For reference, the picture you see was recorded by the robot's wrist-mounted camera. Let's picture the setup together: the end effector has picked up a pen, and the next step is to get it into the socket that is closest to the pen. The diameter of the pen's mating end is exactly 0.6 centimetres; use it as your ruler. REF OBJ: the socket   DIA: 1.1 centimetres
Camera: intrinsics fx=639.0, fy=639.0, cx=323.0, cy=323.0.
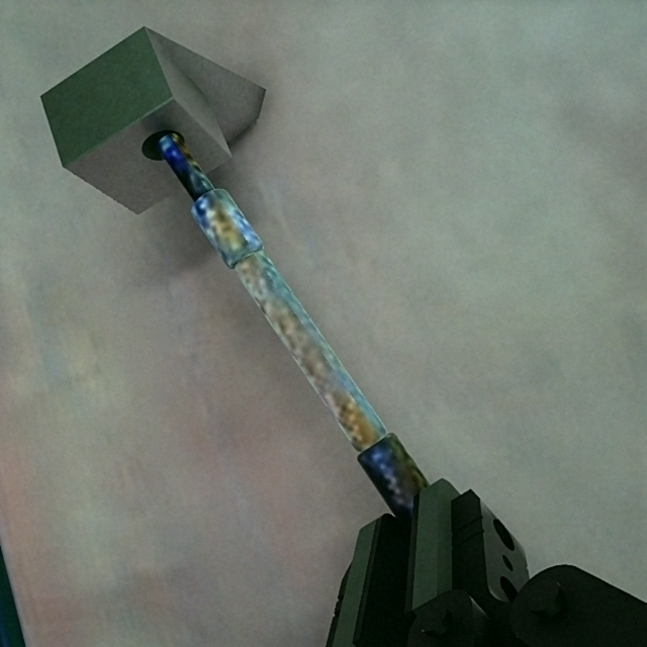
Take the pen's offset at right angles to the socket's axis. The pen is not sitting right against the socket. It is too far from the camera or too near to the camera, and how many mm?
Too near to the camera, by 3.2 mm.
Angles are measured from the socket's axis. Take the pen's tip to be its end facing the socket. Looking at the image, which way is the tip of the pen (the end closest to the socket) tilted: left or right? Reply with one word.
left
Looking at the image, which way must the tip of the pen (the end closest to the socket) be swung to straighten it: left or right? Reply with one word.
right
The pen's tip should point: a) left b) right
b
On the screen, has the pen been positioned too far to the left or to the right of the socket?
It has been positioned too far to the right.
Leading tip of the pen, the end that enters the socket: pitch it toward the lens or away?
Away
